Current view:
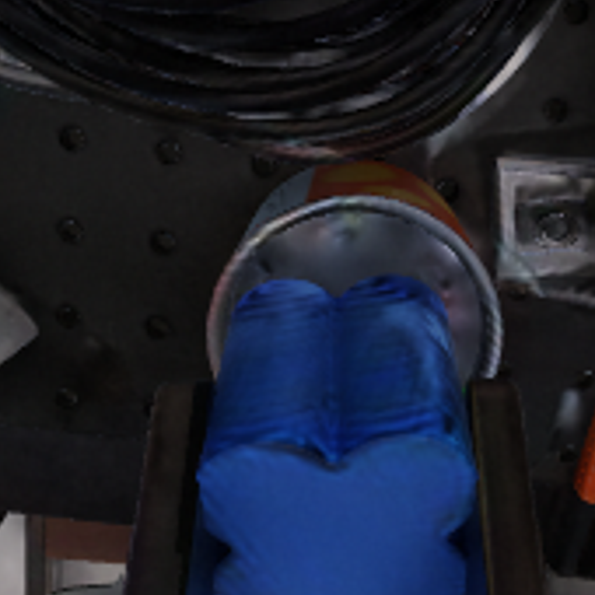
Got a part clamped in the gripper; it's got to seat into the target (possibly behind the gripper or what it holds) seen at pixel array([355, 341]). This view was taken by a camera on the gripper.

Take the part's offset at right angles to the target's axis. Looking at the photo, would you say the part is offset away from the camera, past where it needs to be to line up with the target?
No
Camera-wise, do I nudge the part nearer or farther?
farther
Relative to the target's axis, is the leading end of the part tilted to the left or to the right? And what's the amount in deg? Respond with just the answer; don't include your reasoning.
0 degrees
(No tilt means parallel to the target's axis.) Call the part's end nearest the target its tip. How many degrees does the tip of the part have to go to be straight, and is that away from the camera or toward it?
12°, away from the camera
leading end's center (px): (342, 366)
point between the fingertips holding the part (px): (340, 403)
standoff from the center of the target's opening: 33.7 mm
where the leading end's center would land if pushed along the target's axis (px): (343, 303)
